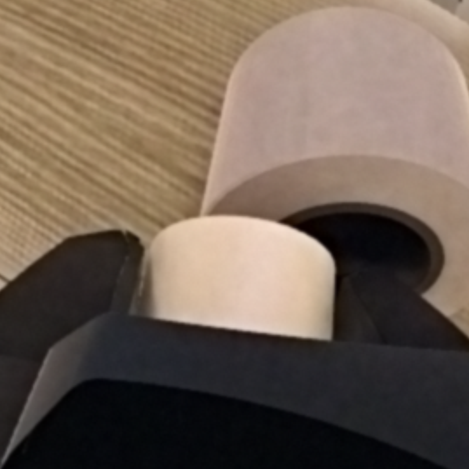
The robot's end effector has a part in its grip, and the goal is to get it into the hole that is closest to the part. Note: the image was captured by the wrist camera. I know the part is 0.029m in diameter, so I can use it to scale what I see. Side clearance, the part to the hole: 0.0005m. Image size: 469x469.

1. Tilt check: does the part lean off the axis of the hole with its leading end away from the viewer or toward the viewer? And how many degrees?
9 degrees toward
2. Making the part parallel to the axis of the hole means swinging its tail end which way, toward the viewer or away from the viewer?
Toward
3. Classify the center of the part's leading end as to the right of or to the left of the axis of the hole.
Left
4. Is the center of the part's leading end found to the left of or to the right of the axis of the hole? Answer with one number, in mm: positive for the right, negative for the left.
-18.1
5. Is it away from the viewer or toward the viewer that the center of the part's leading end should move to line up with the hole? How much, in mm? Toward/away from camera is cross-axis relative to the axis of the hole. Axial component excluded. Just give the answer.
13.2 mm away
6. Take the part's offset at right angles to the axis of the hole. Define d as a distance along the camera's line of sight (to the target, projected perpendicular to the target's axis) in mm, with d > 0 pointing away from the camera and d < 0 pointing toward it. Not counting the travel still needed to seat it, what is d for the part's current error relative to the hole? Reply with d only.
-13.2
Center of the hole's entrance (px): (349, 265)
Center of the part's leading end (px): (242, 261)
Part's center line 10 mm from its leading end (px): (234, 321)
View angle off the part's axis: 64 degrees
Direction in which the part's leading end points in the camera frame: [0.13, -0.84, 0.53]
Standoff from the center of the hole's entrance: 10.0 mm
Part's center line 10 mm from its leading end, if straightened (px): (234, 316)
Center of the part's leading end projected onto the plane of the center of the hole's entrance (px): (249, 213)
